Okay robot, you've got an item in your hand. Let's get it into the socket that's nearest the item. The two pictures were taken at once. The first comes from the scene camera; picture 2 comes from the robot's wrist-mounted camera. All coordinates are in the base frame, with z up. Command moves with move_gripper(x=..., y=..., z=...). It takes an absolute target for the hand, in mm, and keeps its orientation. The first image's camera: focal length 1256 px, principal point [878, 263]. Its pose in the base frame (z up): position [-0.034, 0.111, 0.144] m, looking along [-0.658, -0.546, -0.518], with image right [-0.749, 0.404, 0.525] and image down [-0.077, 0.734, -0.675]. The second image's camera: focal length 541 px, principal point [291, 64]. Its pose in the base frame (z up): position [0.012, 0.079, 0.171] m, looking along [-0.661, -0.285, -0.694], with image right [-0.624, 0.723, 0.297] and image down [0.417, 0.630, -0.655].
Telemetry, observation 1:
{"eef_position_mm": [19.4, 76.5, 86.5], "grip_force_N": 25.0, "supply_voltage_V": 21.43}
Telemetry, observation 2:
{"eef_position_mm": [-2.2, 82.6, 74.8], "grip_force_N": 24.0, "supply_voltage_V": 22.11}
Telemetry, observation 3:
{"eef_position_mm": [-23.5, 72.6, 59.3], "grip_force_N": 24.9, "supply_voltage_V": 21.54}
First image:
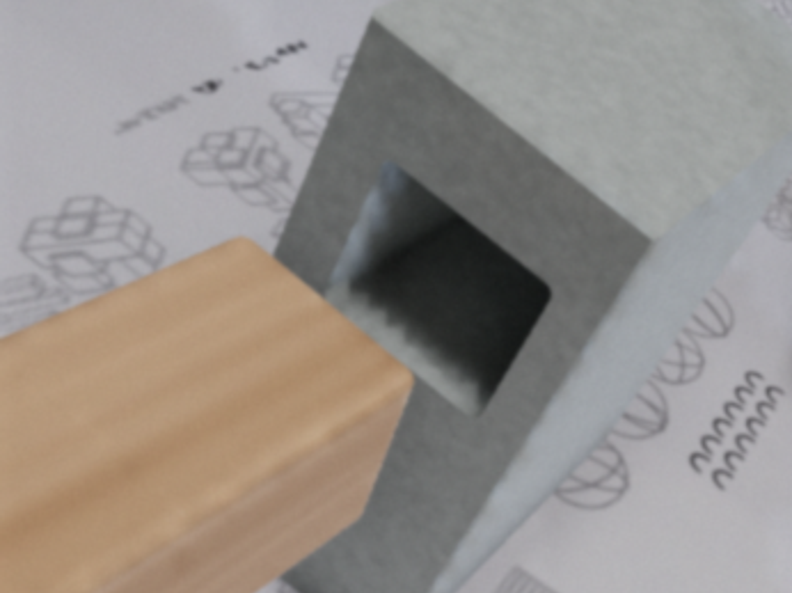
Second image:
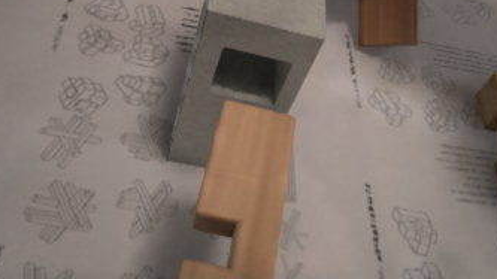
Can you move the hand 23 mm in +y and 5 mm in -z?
move_gripper(x=-23.5, y=95.6, z=54.3)
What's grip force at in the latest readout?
24.9 N
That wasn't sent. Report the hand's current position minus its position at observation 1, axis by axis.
[-42.9, -3.9, -27.2]
